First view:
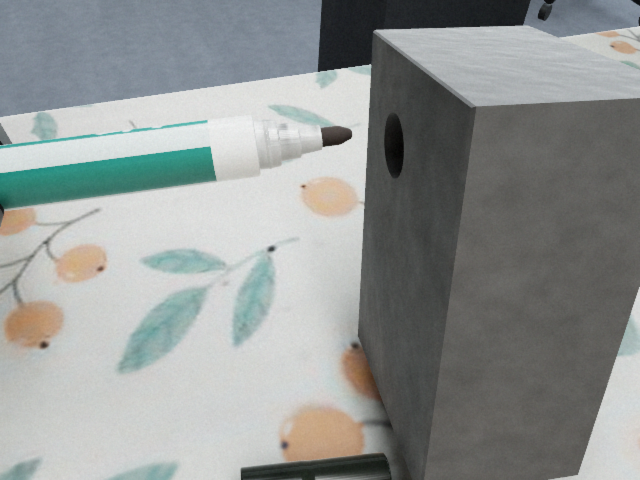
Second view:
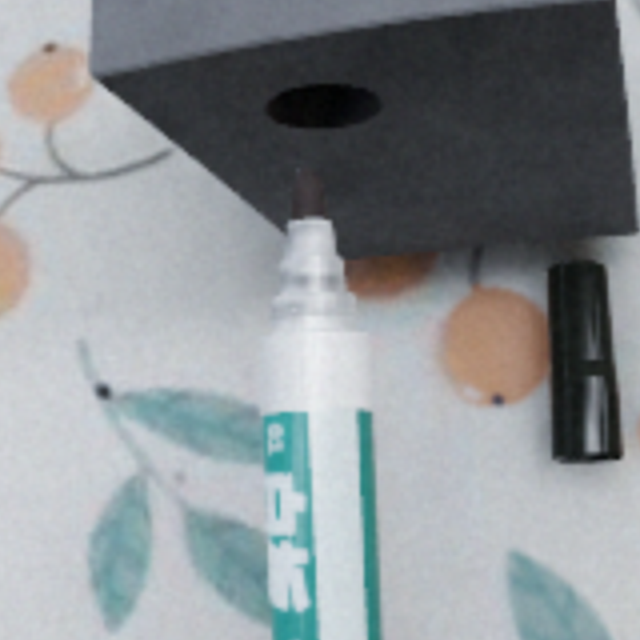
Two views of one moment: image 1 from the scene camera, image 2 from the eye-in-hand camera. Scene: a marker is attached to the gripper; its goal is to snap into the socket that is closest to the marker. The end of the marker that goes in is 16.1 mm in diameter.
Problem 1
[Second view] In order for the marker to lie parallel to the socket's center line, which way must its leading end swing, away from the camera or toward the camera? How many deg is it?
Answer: 5 degrees away
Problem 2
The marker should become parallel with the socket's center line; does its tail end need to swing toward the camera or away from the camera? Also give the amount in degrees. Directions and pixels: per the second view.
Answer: 5 degrees toward
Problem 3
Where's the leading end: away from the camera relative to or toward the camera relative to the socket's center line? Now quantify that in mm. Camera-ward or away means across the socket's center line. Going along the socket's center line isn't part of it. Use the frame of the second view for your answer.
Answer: 2.8 mm toward
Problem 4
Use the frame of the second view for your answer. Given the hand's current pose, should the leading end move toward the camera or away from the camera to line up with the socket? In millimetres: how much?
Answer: 2.8 mm away
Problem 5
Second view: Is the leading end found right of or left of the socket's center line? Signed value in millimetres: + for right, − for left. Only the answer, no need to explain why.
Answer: -2.9
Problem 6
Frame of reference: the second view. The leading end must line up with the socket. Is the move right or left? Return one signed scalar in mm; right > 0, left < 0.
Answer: 2.9
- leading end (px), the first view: [351, 133]
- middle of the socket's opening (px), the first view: [393, 145]
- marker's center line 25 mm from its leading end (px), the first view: [258, 145]
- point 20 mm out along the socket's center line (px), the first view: [320, 150]
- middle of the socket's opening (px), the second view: [324, 107]
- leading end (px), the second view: [307, 168]
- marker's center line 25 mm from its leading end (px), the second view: [314, 332]
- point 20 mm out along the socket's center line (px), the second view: [329, 228]
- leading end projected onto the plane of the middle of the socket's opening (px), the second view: [304, 101]
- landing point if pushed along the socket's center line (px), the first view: [392, 131]
